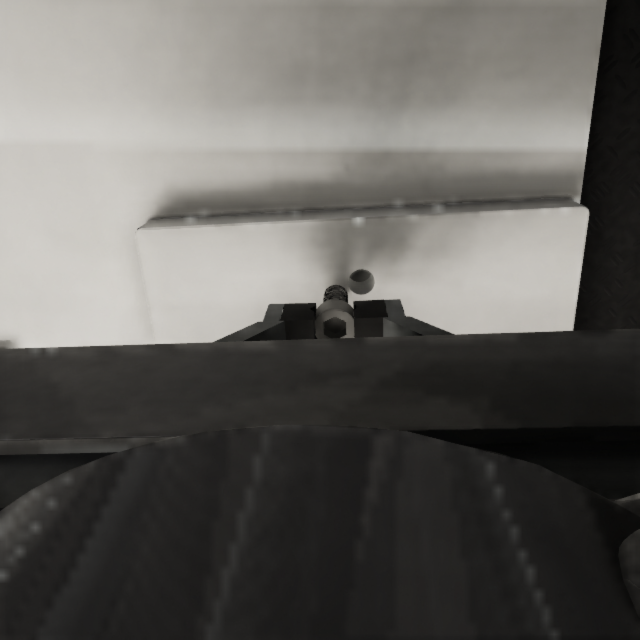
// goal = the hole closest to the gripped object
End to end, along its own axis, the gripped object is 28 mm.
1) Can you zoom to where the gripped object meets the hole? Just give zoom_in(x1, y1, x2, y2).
zoom_in(260, 220, 390, 350)
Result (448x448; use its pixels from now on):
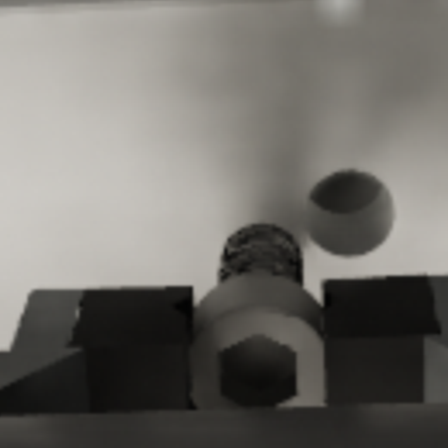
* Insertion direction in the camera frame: [0.02, -0.38, 0.92]
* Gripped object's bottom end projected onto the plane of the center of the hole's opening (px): (260, 253)
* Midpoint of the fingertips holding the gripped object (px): (261, 351)

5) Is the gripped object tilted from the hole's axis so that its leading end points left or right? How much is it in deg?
Right, 1°

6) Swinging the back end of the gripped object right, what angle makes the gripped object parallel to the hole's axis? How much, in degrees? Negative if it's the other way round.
1
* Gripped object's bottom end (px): (261, 260)

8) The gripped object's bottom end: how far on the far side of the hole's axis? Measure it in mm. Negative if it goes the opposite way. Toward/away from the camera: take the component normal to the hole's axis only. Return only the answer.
3

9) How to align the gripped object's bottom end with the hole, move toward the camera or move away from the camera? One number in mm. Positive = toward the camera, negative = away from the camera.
3
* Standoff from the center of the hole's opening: 2 mm

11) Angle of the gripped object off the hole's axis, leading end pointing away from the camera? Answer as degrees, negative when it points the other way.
0
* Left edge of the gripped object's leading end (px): (219, 264)
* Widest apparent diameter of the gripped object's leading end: 84 px
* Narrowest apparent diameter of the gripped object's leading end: 77 px

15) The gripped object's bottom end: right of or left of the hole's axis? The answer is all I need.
Left

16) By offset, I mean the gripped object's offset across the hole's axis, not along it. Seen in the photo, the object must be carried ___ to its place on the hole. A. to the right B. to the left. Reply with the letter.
A
